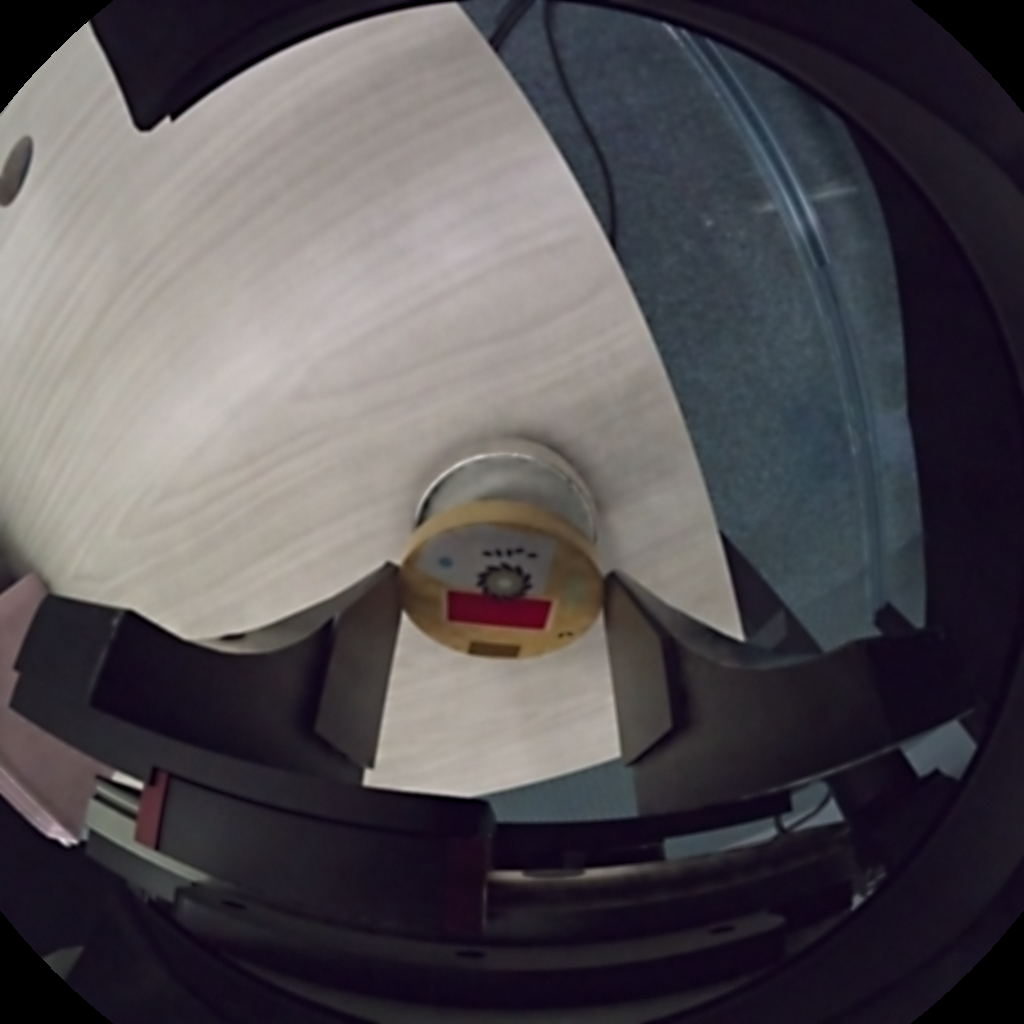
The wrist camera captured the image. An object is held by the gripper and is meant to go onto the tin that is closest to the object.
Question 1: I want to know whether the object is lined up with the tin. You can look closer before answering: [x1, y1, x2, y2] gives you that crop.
[330, 370, 710, 750]
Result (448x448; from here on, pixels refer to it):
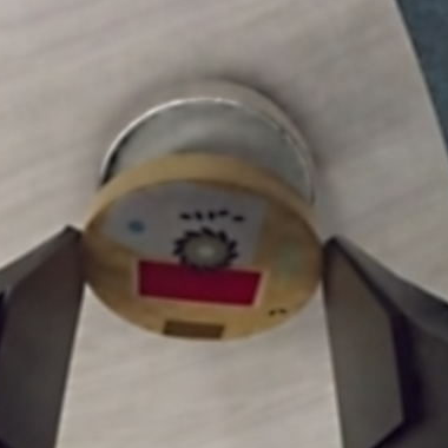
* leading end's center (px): (201, 250)
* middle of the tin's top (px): (204, 203)
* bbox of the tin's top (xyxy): [95, 95, 314, 292]
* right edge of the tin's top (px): (314, 207)
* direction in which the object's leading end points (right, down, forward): [0.03, -0.61, 0.79]
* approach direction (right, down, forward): [0.00, -0.40, 0.92]
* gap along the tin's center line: 10.9 mm
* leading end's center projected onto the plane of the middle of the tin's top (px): (202, 231)
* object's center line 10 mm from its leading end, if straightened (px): (201, 269)

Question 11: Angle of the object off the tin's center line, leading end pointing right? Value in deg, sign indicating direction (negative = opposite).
1

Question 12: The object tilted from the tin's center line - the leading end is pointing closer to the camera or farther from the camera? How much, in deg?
14° closer

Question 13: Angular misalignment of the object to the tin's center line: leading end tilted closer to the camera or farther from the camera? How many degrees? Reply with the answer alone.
14° closer

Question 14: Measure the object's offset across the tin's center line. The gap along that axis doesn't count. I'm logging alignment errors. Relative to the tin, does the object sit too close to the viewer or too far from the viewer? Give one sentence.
It sits too far from the viewer.

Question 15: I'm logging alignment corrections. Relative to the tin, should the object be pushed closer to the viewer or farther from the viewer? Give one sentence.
It should be pushed closer to the viewer.
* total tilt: 14°
